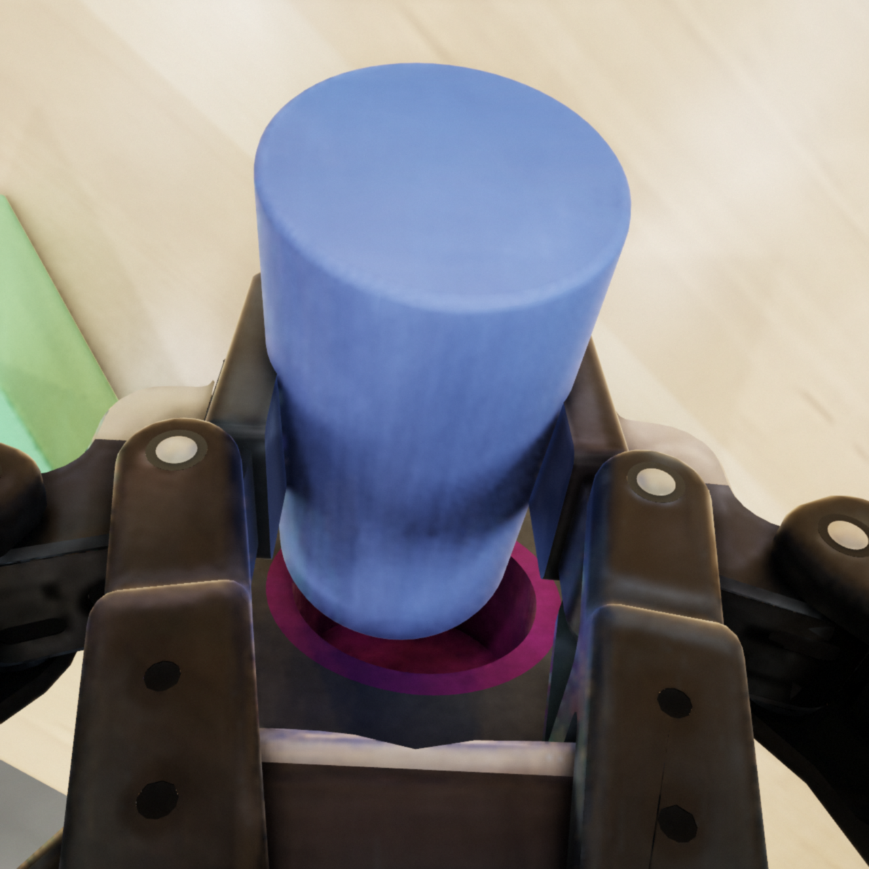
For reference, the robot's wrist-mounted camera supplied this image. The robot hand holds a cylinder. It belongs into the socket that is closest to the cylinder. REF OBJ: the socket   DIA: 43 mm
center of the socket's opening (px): [415, 585]
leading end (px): [395, 533]
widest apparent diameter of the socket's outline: 245 px
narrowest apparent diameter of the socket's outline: 153 px
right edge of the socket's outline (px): [538, 599]
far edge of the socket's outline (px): [421, 518]
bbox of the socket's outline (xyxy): [292, 517, 536, 673]
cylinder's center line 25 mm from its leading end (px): [407, 450]
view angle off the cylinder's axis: 29.5°
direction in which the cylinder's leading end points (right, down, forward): [-0.10, 0.59, 0.80]
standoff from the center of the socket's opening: 9 mm
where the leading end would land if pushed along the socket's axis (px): [391, 576]
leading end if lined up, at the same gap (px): [421, 542]
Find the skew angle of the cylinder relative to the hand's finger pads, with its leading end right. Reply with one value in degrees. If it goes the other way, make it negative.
-0.6
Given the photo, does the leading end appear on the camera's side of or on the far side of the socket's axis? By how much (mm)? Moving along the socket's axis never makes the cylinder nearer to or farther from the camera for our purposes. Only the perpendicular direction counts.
2 mm to the far side
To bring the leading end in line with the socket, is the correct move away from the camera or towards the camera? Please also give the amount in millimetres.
2 mm towards
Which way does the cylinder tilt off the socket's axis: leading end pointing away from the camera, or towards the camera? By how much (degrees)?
26.6° away
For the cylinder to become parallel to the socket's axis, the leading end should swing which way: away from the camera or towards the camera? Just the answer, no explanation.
towards
